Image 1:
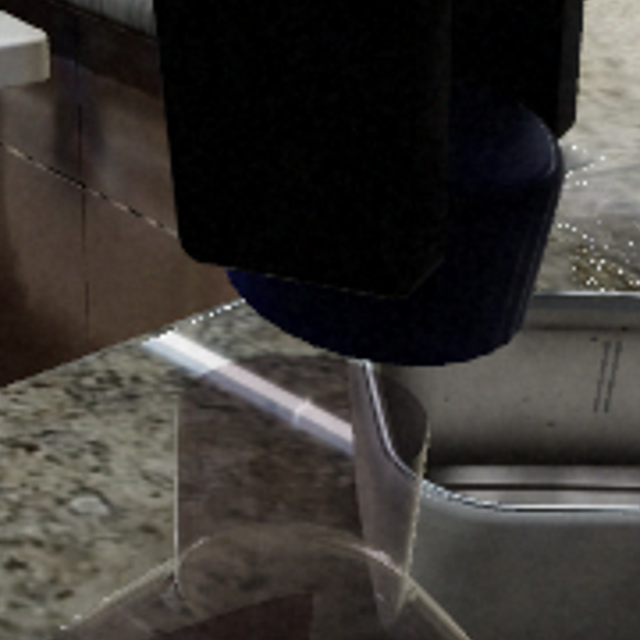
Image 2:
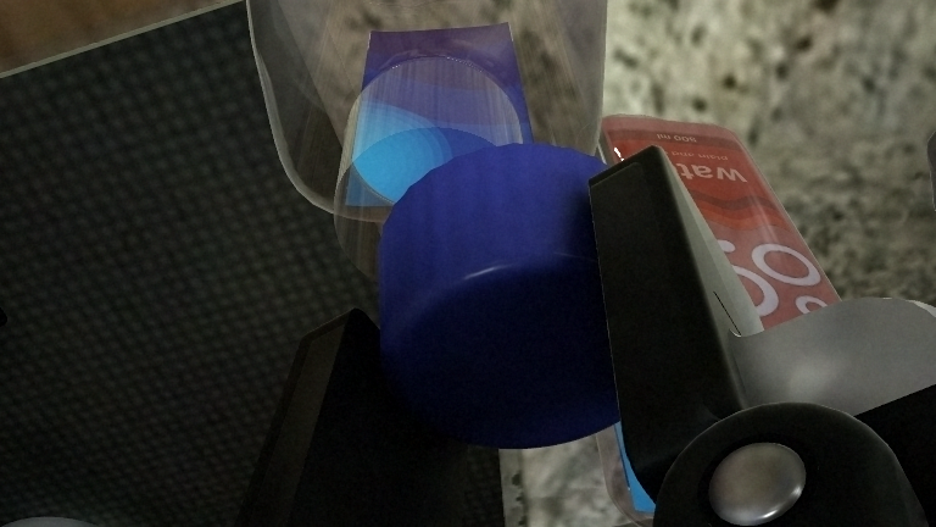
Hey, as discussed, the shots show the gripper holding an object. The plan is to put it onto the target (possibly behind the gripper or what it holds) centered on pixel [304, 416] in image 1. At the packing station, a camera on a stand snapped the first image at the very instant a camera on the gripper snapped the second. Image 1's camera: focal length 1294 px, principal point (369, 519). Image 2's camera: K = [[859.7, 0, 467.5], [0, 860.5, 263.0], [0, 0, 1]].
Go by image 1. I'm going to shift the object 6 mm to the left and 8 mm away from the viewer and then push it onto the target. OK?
Not yet. That move goes the wrong way. Swing the object's rear end 5° to the left and 5° away from the viewer, pivoting on its leading end. Move the object 6 mm to the left and 8 mm toward the viewer. Then push it straight on.
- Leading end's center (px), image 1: (377, 274)
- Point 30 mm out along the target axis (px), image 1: (325, 123)
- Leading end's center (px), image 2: (514, 254)
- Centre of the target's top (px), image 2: (434, 218)
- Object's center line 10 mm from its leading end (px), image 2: (524, 319)
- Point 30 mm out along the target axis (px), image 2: (435, 383)
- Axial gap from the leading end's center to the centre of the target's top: 13 mm
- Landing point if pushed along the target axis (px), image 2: (506, 196)
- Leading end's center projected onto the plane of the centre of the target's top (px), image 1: (366, 384)
